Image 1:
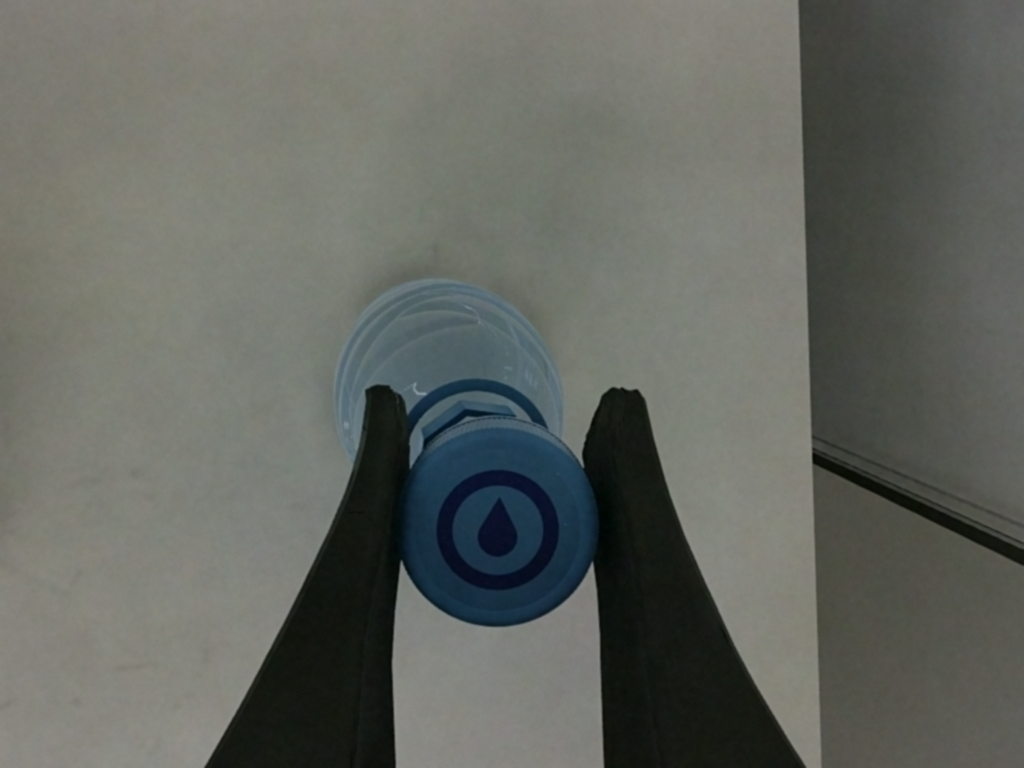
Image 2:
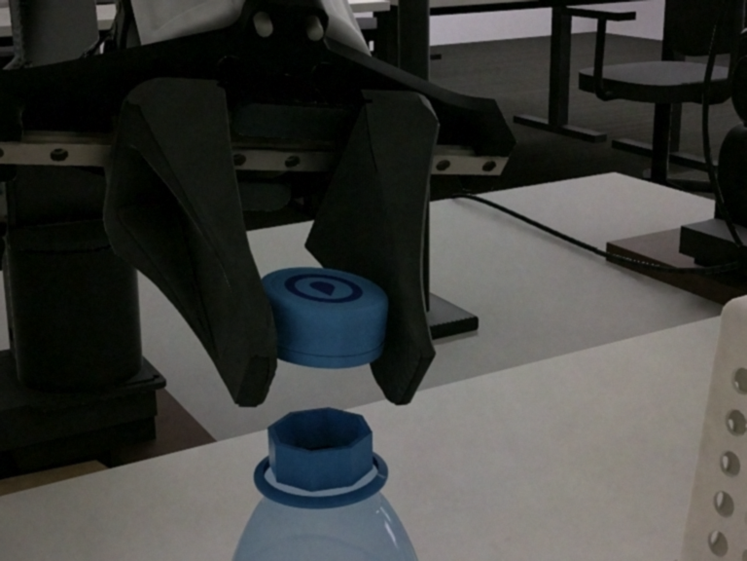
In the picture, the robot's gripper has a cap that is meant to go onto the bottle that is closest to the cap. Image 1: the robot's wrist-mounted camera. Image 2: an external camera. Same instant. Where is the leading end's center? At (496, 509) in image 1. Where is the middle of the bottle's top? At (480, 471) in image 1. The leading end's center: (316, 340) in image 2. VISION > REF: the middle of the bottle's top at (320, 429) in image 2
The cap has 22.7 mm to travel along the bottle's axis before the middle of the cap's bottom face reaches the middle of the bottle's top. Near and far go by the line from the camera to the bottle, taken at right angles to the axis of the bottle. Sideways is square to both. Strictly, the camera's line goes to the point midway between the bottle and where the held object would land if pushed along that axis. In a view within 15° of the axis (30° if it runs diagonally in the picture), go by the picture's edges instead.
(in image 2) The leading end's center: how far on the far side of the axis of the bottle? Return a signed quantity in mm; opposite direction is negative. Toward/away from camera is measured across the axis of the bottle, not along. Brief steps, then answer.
Image 2: leading end at (316, 340), bottle at (320, 429)
Image 1: leading end at (496, 509), bottle at (480, 471)
Let g be the gap along the axis, d the offset away from image 2's camera, and s the offset to the right in image 2
s ≈ 0.0 mm
In image 2 it looks 20.6 mm out along the axis: 0.9 g + 0.43 d = 20.6
In image 1 it looks -0.2 mm across the axis (right is positive): -0.69 d - 0.72 s = -0.2
Solving: g = 22.8 mm, d = 0.3 mm
Answer: 0.3
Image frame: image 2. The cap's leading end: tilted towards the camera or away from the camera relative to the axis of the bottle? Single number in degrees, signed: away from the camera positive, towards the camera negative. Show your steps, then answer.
Leading end at (316, 340)
10 mm back along its center line: (321, 301)
If it were straight, that would be at (315, 300)
The difference has a component of 0.5 px towards the camera
At about 1.43 px/mm, that's 0.5 / 1.43 = 0.3 mm
Its tail end leans asin(0.3 / 10) = 2° that way, so its leading end points away from the camera
Answer: 2
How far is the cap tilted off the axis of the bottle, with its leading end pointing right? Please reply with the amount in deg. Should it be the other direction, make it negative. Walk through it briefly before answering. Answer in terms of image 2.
Leading end at (316, 340)
10 mm back along its center line: (321, 301)
If it were straight, that would be at (315, 300)
The difference has a component of 6.3 px right
At about 4.32 px/mm, that's 6.3 / 4.32 = 1.5 mm
Its tail end leans asin(1.5 / 10) = 9° that way, so its leading end points left
Answer: -9
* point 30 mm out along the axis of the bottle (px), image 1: (503, 522)
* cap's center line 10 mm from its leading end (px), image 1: (497, 524)
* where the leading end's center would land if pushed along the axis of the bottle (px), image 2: (319, 429)
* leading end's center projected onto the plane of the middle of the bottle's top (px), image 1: (480, 473)
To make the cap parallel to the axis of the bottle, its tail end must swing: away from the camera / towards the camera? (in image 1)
away
